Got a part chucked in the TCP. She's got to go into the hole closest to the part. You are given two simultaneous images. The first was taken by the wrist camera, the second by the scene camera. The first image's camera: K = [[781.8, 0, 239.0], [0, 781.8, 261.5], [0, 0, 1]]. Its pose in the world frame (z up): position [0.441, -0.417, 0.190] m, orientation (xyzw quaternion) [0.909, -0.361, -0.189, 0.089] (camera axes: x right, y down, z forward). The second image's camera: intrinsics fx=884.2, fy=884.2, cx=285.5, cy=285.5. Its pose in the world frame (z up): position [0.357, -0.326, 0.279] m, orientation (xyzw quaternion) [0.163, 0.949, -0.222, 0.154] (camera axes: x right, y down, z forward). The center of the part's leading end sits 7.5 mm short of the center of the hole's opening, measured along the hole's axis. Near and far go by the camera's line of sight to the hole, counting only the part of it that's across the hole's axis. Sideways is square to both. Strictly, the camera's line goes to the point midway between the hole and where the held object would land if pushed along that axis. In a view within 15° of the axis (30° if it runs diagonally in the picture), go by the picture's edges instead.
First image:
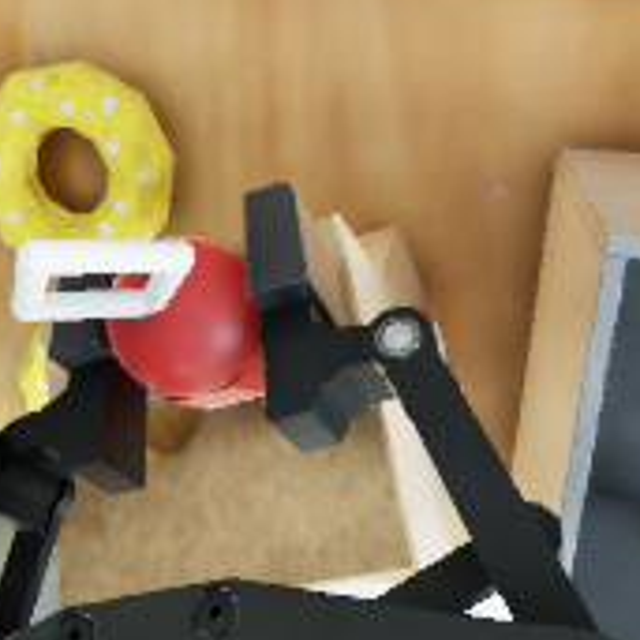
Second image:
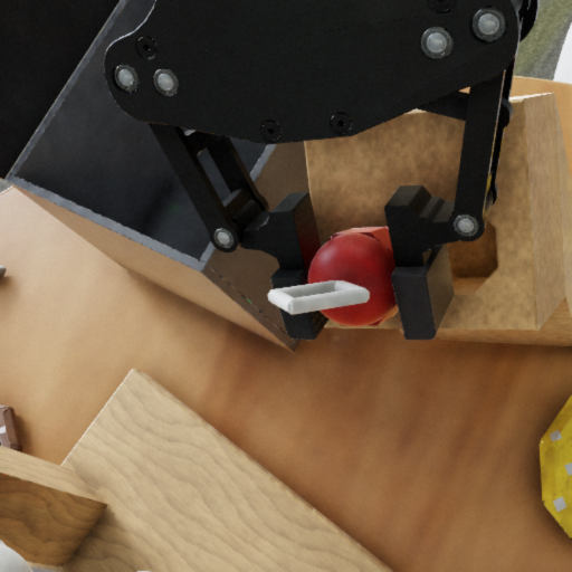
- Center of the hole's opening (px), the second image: (450, 248)
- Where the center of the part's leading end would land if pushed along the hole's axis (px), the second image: (384, 265)
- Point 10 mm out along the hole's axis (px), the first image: (119, 378)
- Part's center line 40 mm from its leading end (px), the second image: (307, 300)
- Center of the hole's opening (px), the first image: (149, 388)

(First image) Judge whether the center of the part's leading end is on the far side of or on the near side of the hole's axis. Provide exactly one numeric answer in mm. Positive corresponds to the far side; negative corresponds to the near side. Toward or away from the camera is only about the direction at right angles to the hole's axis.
-11.9

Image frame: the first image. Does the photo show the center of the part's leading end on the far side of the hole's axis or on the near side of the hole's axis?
Near side
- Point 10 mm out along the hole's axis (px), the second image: (437, 257)
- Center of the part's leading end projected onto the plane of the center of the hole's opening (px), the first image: (242, 340)
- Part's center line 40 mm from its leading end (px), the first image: (74, 273)
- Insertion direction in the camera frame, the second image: [0.46, -0.23, 0.86]
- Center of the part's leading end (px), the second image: (373, 271)
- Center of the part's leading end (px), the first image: (225, 330)
